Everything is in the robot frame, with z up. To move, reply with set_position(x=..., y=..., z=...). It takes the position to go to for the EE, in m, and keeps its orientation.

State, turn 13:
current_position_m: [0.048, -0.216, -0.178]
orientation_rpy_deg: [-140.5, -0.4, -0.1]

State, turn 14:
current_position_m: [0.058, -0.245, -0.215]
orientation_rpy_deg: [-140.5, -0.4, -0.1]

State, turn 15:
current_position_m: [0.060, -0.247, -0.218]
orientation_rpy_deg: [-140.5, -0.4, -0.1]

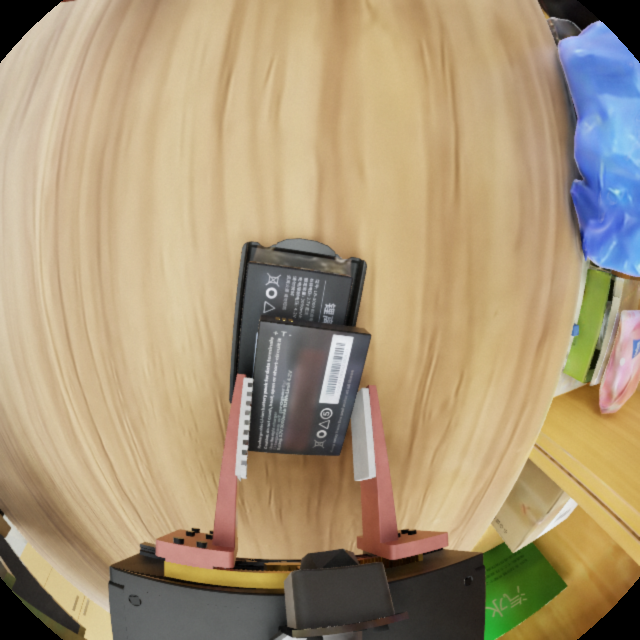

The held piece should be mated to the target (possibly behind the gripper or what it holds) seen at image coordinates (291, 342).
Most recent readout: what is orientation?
[-140.5, -0.4, -0.1]

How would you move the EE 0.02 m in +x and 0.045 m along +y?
set_position(x=0.080, y=-0.202, z=-0.218)

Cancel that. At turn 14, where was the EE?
[0.058, -0.245, -0.215]
